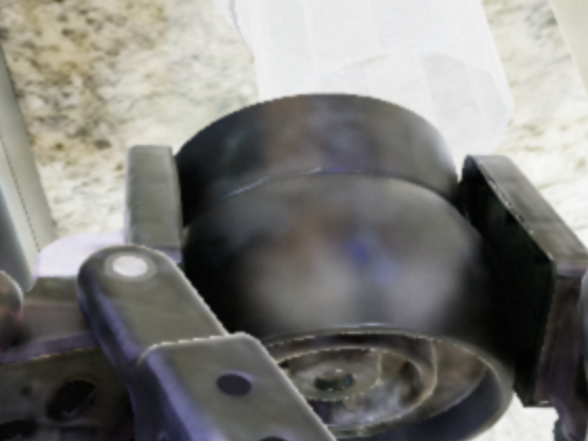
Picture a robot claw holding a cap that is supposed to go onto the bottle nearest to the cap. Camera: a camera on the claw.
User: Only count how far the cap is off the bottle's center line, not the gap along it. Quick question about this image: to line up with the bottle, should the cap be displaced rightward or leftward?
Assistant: It should be displaced rightward.
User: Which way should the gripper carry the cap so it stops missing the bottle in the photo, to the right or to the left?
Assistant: It should carry it to the right.
